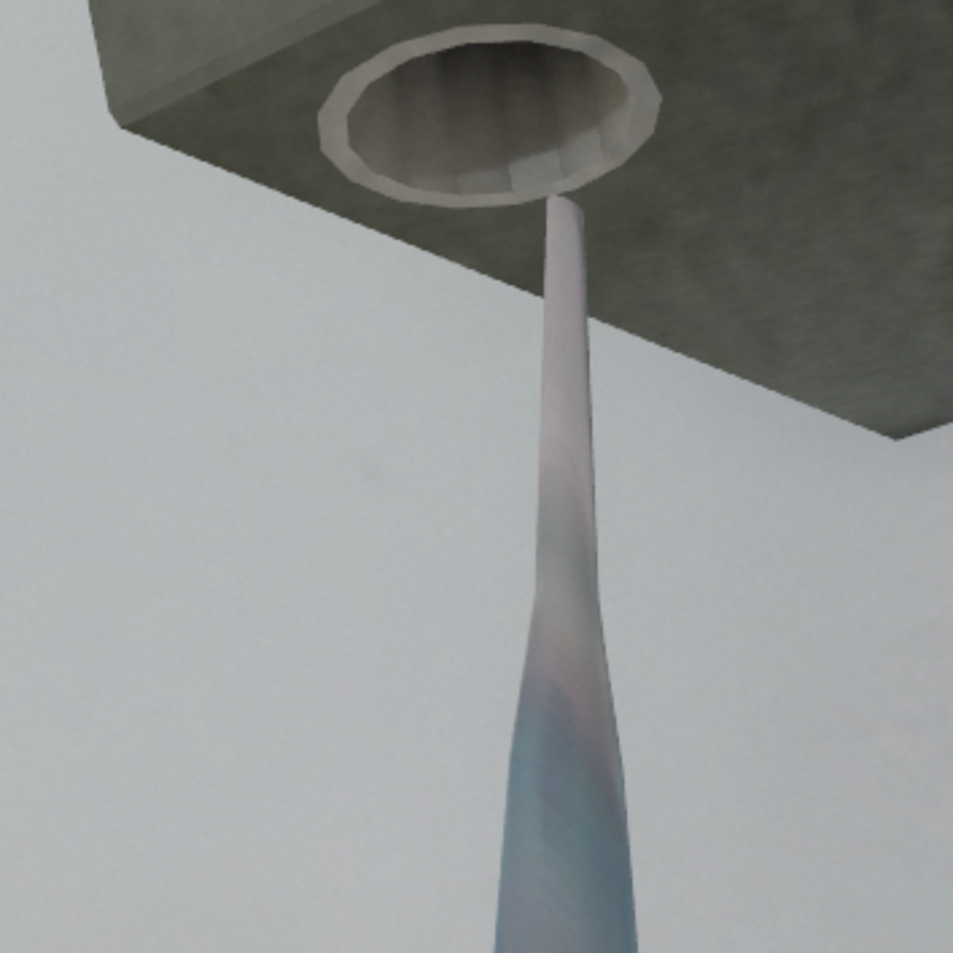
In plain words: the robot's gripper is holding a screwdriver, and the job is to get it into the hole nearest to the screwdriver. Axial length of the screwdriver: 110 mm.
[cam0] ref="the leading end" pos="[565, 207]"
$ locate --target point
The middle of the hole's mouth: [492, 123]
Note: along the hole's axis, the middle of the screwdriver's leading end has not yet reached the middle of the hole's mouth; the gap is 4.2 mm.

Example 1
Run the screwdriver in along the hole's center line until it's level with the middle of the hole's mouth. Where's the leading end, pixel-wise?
[546, 96]
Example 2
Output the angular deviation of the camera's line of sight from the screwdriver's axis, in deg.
70
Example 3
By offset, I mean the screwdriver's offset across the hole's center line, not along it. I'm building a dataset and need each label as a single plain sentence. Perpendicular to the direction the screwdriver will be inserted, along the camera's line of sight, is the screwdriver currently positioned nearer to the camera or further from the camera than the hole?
It is positioned nearer to the camera.
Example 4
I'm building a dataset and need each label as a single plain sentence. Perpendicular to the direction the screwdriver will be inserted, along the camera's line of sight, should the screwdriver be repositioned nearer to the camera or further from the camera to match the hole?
It should be repositioned further from the camera.
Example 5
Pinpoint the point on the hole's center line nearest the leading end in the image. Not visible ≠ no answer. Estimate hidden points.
[511, 232]
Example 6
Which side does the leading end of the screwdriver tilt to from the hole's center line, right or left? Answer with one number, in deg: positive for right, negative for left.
10
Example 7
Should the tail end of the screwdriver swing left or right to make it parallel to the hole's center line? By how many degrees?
10° right
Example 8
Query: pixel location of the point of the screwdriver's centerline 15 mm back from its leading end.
[565, 600]
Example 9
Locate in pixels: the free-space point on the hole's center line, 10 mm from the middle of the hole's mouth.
[537, 380]
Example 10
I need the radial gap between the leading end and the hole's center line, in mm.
2.7
